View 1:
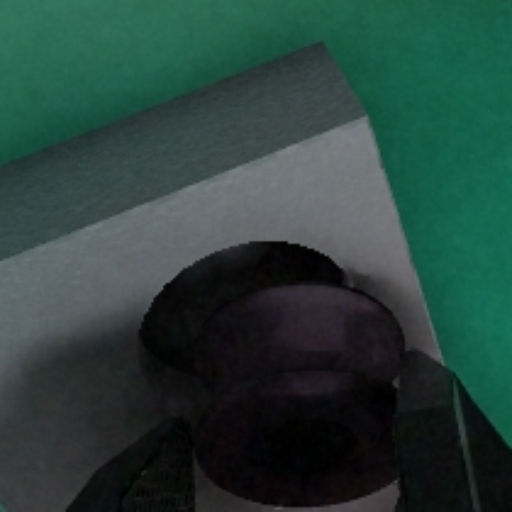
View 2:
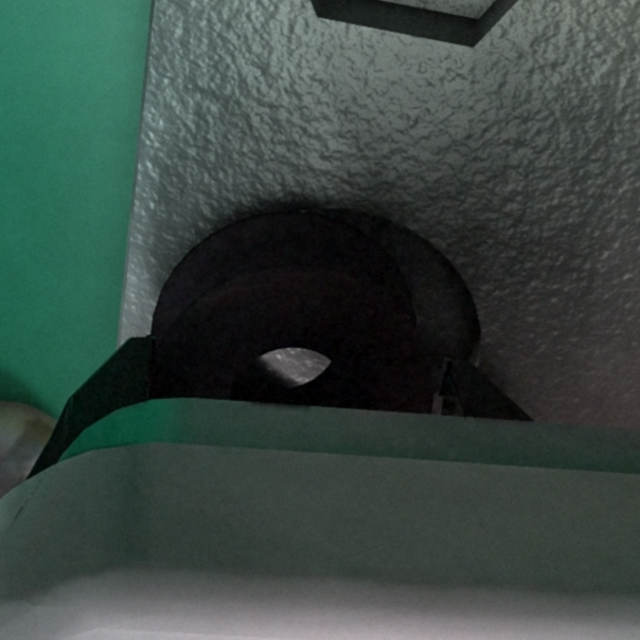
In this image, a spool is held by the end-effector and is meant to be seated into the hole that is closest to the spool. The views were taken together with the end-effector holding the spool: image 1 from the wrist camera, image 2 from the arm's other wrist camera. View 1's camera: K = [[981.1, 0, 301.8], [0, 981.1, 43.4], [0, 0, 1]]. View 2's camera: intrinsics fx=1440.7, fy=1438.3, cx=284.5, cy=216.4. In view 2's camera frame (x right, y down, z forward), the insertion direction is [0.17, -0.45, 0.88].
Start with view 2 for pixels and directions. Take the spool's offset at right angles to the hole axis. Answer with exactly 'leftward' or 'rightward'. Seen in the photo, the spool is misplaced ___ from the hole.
leftward

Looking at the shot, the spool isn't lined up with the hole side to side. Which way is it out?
Left

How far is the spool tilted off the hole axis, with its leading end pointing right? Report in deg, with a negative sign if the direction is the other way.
-13

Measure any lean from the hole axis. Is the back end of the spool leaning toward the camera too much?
Yes

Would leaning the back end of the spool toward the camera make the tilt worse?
Yes

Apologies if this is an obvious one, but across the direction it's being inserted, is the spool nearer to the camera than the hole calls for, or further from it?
nearer
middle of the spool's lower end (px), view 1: [299, 350]
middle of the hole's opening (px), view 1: [251, 335]
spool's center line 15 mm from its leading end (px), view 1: [305, 439]
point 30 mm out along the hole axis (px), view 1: [297, 493]
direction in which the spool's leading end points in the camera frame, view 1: [-0.05, -0.60, 0.80]
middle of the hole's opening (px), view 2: [337, 338]
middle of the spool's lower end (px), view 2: [283, 337]
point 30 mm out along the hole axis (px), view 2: [298, 483]
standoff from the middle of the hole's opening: 5.2 mm
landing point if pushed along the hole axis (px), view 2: [290, 316]
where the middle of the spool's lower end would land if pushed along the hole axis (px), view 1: [292, 328]

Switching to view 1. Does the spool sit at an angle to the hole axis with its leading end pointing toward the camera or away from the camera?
toward

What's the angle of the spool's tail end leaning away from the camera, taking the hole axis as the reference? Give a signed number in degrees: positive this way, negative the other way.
7
